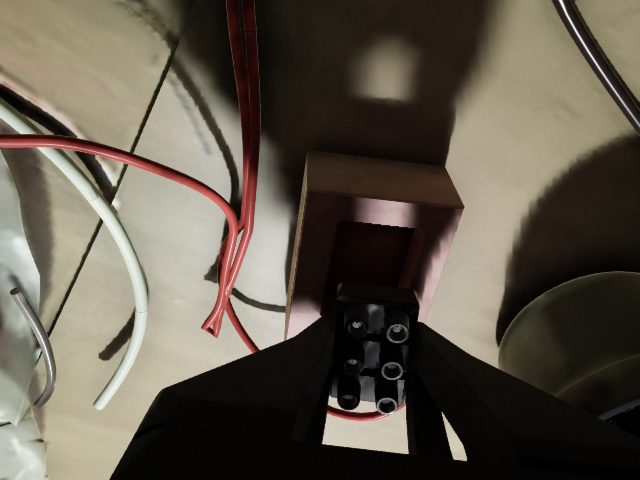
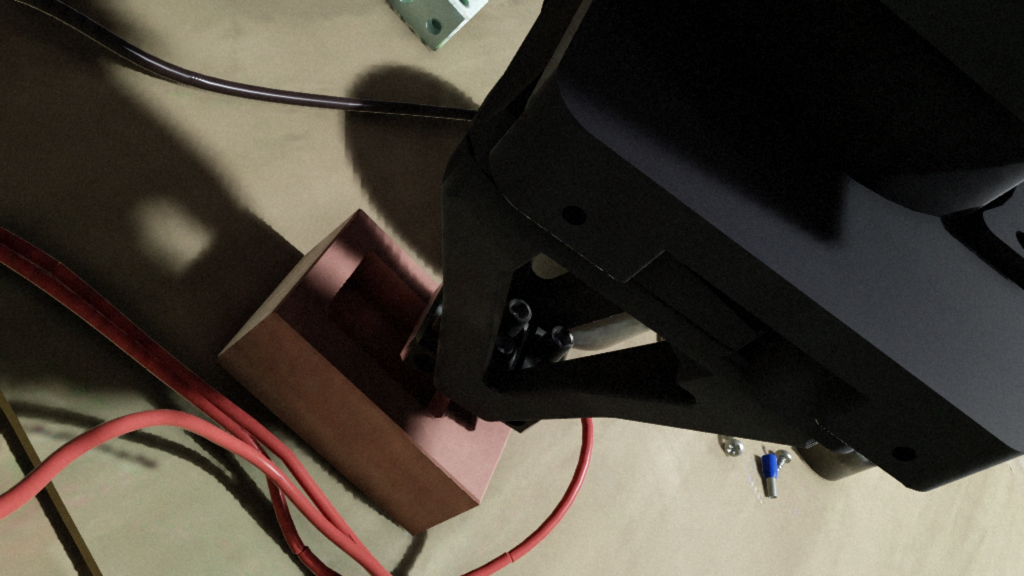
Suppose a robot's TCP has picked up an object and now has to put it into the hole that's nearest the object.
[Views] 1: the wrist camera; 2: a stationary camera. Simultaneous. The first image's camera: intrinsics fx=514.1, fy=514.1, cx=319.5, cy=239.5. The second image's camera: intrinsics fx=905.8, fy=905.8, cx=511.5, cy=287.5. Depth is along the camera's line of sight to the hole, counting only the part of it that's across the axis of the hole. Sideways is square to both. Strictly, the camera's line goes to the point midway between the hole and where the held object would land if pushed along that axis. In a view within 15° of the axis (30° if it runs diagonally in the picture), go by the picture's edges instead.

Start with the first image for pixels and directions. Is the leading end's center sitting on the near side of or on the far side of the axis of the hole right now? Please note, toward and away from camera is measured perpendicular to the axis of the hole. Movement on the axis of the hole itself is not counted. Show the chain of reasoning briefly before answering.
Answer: The first image: leading end at (371,334), hole at (369,276)
The second image: leading end at (476,363), hole at (404,333)
Let g be the gap along the axis, d the offset away from the first image's camera, and s the offset to the right in the first image
s ≈ -1.9 mm
In the first image it looks 16.0 mm out along the axis: 0.62 g + 0.78 d + 0.01 s = 16.0
In the second image it looks 14.2 mm across the axis (down is positive): 0.83 d - 0.56 s = 14.2
Solving: g = 5.9 mm, d = 15.8 mm
So: Far side
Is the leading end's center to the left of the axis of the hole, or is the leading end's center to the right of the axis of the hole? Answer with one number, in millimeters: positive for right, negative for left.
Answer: -1.9
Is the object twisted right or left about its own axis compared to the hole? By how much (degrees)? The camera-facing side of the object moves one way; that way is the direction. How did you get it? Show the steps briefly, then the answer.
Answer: Across its leading end, its midline runs from (333,330) to (409,338)
Matched to the hole, that would run from (334,327) to (408,340)
So it's rolled about 4° left
So: Left, 4°
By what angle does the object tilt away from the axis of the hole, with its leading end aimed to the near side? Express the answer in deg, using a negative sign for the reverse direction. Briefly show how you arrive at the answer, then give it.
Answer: If it were straight, the object would be seen about 45° from end-on
It's seen about 31° from end-on
Its back end leans 45 - 31 = 14° to the near side, so its leading end points to the far side
So: -14
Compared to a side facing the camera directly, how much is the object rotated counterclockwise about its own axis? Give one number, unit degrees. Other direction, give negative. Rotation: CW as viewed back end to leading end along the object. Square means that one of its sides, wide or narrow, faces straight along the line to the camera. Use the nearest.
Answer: -7
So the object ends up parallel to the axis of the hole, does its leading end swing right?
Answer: No
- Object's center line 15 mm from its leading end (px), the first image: (372,365)
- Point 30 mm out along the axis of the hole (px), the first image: (382,359)
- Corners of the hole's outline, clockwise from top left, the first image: (337,219), (427,229), (397,325), (319,317)
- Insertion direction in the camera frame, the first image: [-0.02, -0.56, 0.83]
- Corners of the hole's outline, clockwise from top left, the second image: (370,249), (475,352), (439,421), (322,311)
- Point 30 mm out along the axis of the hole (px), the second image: (497,269)
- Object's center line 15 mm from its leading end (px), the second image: (509,330)
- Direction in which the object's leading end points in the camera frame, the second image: [-0.47, 0.51, 0.72]
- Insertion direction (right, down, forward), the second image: [-0.68, 0.44, 0.59]
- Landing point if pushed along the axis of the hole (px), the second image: (459,373)
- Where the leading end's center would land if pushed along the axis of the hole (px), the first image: (369,319)
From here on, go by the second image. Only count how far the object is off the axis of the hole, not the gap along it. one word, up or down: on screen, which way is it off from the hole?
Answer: down
